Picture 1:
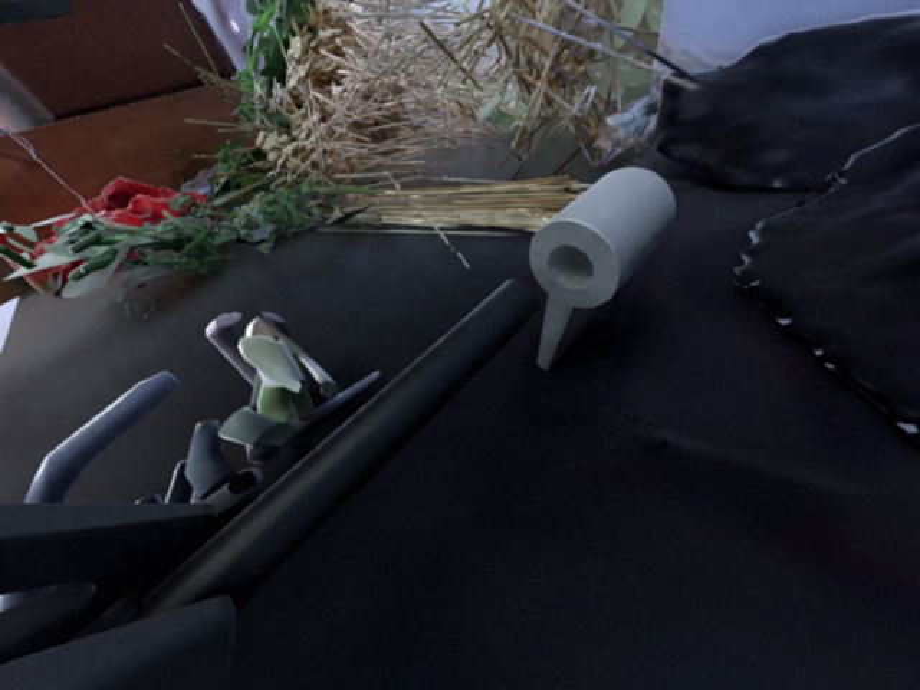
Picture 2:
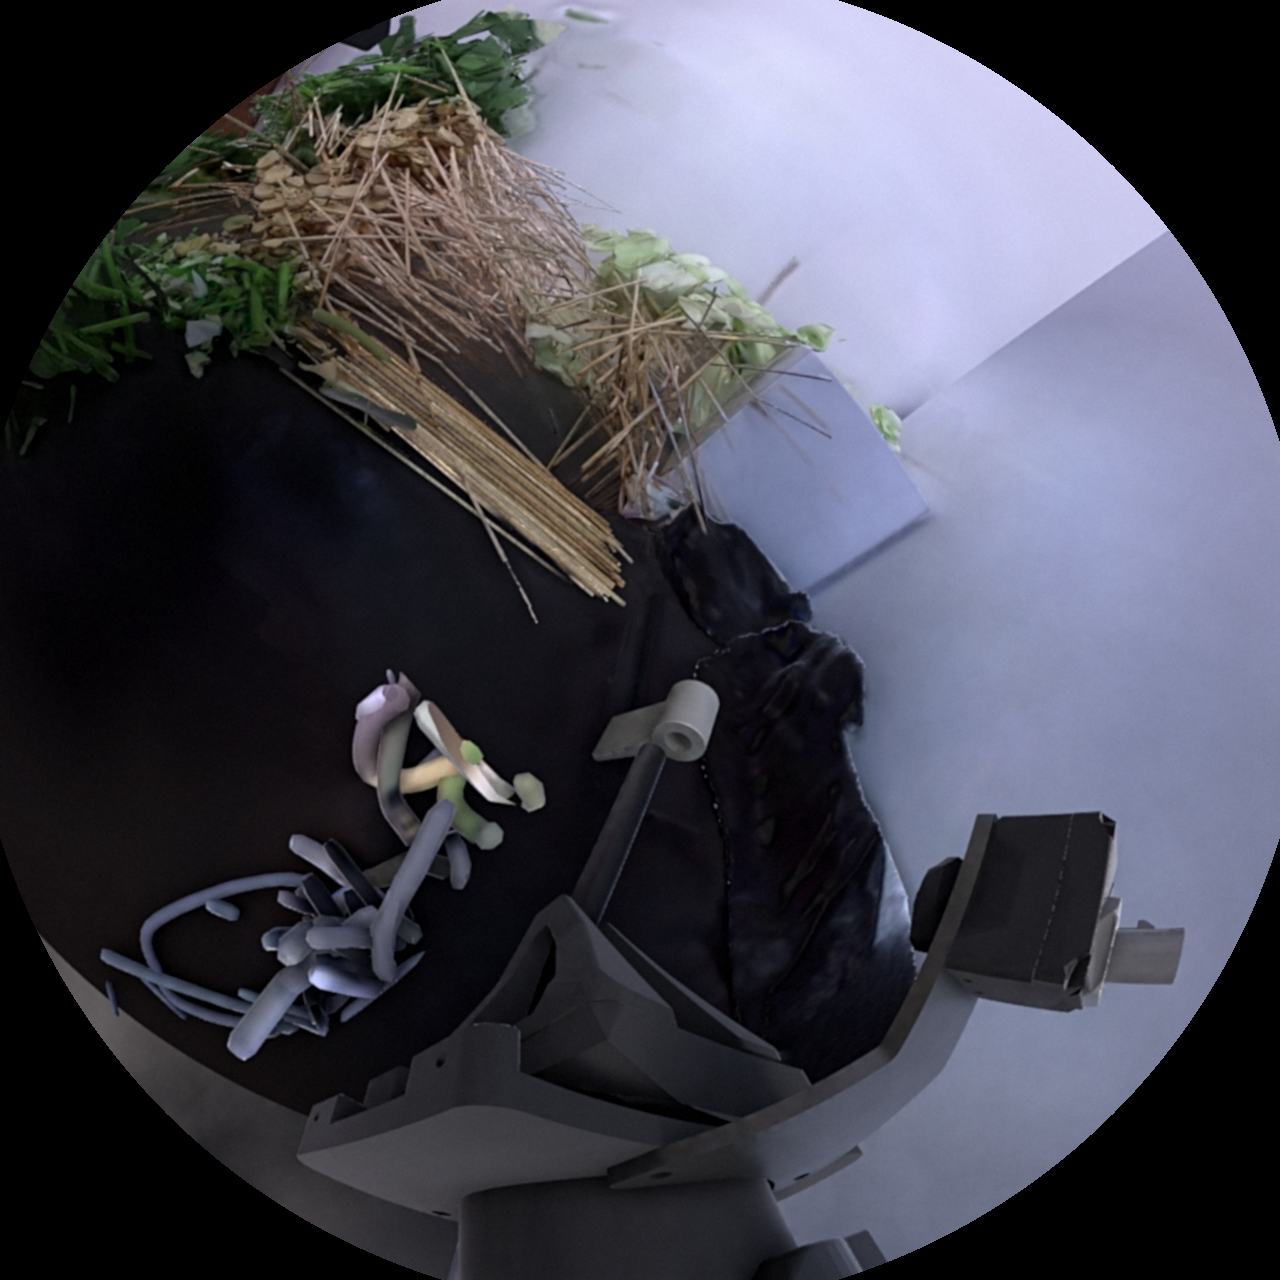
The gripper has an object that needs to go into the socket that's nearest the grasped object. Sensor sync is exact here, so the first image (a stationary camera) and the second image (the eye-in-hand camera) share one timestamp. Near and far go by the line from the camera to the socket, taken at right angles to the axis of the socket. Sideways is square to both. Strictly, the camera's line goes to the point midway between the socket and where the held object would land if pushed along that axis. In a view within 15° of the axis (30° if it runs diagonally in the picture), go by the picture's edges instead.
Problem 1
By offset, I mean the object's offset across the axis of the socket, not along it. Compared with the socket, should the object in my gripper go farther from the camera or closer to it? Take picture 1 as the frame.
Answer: It should go closer to the camera.
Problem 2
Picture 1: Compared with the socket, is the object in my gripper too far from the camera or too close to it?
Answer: It's too far from the camera.
